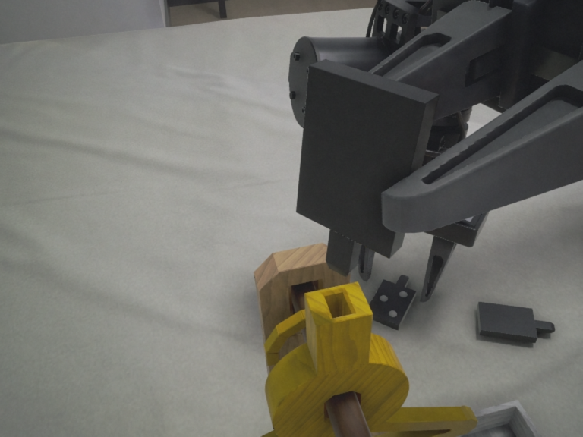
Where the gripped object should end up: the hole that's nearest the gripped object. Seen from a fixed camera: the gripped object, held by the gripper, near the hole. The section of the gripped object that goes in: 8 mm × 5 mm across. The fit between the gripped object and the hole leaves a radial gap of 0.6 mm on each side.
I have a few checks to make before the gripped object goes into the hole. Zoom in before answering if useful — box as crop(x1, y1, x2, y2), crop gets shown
crop(260, 180, 450, 370)
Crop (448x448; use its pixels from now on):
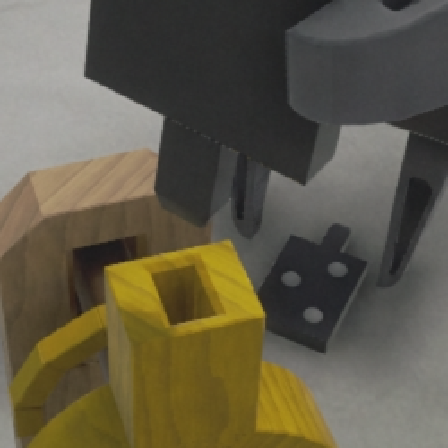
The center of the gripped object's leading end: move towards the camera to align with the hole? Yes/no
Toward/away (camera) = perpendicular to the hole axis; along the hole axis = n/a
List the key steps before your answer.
Lower end at (188, 213), hole at (182, 289)
Gap along the axis ≈ 15.8 mm
Pushed straight in, it lands at (186, 298)
Its miss has a component of 8.6 px towards the camera
Scale that way ≈ 5.85 px/mm
Offset = 8.6 / 5.85 = 1.5 mm
Answer: No
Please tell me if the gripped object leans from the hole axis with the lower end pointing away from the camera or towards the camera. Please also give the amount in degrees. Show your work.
If it were straight, the gripped object would be seen about 44° from end-on
It's seen about 49° from end-on
Its top leans 49 - 44 = 5° away from the camera, so its lower end points towards the camera
Answer: Towards, 5°
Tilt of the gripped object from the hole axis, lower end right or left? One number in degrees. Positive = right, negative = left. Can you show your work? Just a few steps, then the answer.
Lower end at (188, 213)
20 mm back along its center line: (210, 80)
If it were straight, that would be at (190, 88)
The difference has a component of 19.6 px right
At about 8.98 px/mm, that's 19.6 / 8.98 = 2.2 mm
Its top leans asin(2.2 / 20) = 6° that way, so its lower end points left
Answer: -6
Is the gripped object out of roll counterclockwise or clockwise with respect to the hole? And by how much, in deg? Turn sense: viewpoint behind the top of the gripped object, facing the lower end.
Counterclockwise, 38°
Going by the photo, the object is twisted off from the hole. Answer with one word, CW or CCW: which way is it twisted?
CCW
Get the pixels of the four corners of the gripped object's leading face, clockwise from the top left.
(155, 208), (173, 192), (221, 218), (203, 234)
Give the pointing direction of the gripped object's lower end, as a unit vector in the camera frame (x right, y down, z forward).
[-0.07, 0.81, 0.58]
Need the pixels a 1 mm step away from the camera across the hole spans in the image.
5.8
